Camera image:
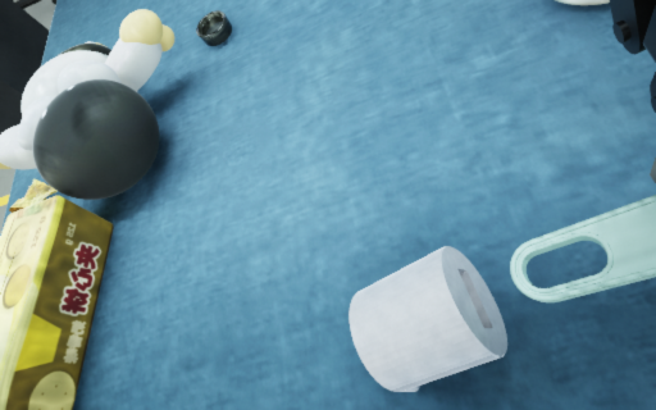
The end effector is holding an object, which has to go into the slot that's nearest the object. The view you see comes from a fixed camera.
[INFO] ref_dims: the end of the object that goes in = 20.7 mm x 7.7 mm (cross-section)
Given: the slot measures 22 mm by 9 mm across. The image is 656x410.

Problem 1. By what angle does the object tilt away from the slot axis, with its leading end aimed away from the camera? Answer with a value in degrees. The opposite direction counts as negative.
-3
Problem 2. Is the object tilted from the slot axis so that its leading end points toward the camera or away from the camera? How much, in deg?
Toward, 3°
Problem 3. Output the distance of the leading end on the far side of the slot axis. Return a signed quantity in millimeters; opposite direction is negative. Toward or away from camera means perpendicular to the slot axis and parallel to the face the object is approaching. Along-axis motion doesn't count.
0
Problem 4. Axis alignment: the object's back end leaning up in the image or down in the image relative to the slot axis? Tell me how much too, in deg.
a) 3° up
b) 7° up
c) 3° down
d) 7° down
d
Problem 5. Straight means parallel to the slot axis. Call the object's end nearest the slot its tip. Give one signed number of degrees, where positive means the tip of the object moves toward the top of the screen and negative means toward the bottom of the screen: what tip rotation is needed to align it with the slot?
-7
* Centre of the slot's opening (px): (475, 297)
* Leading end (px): (513, 279)
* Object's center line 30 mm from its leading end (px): (613, 249)
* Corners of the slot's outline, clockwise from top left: (457, 268), (467, 270), (493, 328), (484, 328)
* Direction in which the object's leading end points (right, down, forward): [-0.79, 0.39, 0.47]
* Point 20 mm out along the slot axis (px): (529, 274)
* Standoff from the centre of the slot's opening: 15 mm
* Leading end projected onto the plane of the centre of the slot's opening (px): (474, 296)
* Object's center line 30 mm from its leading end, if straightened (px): (607, 238)
